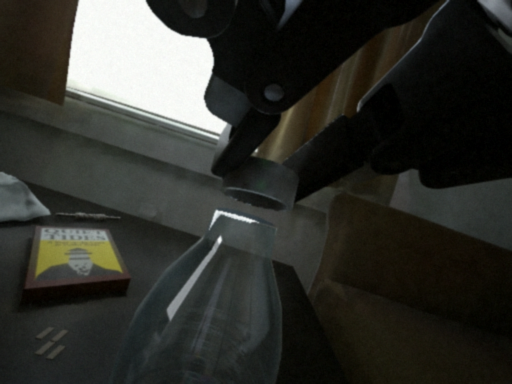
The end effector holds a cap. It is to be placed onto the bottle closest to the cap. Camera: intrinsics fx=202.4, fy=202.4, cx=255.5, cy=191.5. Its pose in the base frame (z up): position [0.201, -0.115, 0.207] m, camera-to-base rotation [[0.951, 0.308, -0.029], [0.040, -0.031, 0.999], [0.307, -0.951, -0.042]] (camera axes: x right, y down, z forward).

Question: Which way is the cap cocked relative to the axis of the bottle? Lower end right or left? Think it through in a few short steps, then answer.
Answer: Lower end at (255, 200)
10 mm back along its center line: (262, 177)
If it were straight, that would be at (263, 176)
The difference has a component of 1.0 px left
At about 2.48 px/mm, that's 1.0 / 2.48 = 0.4 mm
Its top leans asin(0.4 / 10) = 2° that way, so its lower end points right
Answer: right

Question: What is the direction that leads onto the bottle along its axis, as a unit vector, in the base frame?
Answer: [0.00, 0.00, -1.00]

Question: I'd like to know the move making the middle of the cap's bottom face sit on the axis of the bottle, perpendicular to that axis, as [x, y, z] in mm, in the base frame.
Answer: [-1.2, -1.1, 0.0]

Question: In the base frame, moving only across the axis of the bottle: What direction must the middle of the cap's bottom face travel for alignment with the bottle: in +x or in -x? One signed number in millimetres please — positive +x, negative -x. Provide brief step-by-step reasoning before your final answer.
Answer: Move right ≈ -1.2 mm, along [1.00, 0.02, 0.00]
Move away from the camera ≈ -1.1 mm, along [-0.02, 1.00, 0.00]
x: -1.2 × 1.0 + -1.1 × -0.02 = -1.2 mm
Answer: -1.2

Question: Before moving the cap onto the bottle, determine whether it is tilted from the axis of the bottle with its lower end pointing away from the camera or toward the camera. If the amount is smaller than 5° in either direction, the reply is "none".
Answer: toward

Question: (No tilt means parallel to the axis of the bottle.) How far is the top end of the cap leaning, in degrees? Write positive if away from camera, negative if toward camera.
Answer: +15°

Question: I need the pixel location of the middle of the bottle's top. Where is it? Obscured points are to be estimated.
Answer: (246, 217)

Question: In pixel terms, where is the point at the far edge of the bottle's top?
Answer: (248, 213)

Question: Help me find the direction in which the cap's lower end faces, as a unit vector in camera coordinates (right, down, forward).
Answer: [-0.26, 0.94, -0.22]

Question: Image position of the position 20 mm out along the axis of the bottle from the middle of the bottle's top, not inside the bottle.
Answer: (262, 169)

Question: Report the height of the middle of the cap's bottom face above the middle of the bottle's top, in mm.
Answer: 7.6 mm

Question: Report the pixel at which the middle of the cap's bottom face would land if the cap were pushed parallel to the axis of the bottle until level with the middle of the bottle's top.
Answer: (249, 218)
